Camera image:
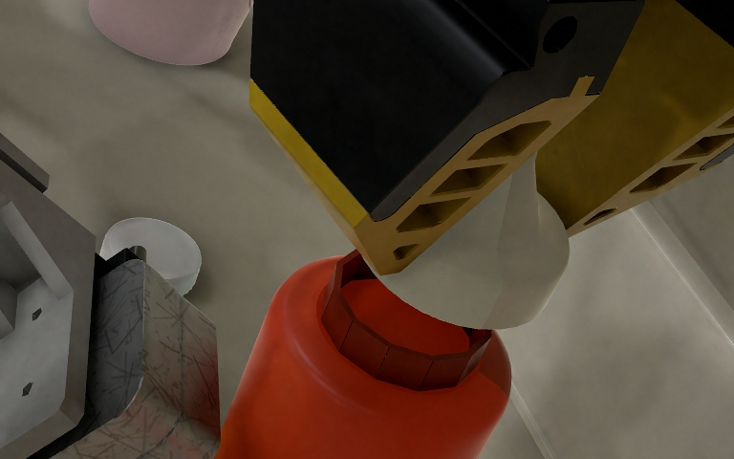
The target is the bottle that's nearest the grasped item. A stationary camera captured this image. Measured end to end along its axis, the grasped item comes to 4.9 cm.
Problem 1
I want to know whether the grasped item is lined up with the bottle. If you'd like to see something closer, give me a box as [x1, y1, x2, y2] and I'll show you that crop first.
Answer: [180, 69, 570, 459]
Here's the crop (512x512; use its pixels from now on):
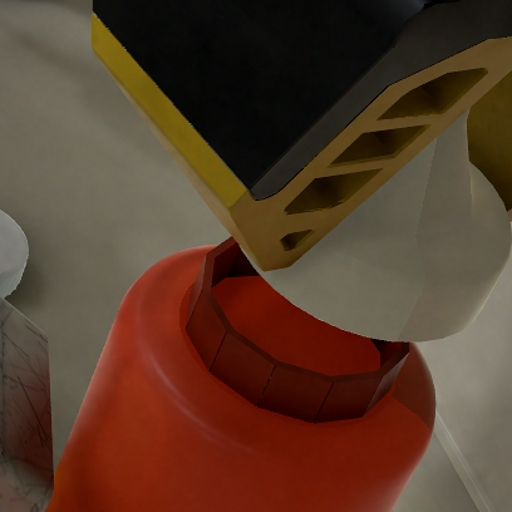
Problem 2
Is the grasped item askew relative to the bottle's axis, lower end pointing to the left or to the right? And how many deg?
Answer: 1° right
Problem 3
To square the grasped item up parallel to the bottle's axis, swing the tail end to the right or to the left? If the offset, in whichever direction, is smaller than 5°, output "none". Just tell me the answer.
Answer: none
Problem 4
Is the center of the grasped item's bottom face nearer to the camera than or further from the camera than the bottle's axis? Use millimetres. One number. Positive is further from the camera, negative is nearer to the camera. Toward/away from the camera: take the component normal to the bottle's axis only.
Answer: -3
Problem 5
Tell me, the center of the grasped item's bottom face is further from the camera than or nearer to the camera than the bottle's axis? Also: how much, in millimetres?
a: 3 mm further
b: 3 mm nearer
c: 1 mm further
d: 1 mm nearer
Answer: b
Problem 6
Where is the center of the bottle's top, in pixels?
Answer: [308, 301]
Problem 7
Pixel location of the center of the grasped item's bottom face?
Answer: [357, 251]
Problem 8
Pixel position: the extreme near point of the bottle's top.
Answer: [276, 364]
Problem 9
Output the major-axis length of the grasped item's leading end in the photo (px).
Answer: 272
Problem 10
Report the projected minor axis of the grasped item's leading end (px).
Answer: 154
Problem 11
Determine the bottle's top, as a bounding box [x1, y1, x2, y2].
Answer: [203, 229, 410, 381]
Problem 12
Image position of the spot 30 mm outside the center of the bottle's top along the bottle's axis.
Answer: [381, 151]
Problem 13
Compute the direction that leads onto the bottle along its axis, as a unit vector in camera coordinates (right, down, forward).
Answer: [-0.33, 0.75, 0.57]
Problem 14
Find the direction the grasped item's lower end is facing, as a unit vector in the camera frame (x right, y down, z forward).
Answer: [-0.31, 0.76, 0.57]
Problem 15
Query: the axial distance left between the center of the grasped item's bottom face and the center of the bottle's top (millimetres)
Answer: 15
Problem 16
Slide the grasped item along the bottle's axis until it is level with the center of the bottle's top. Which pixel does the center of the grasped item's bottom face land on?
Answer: [321, 321]
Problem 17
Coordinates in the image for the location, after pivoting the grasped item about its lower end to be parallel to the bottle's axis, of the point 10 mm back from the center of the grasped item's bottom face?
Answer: [382, 200]
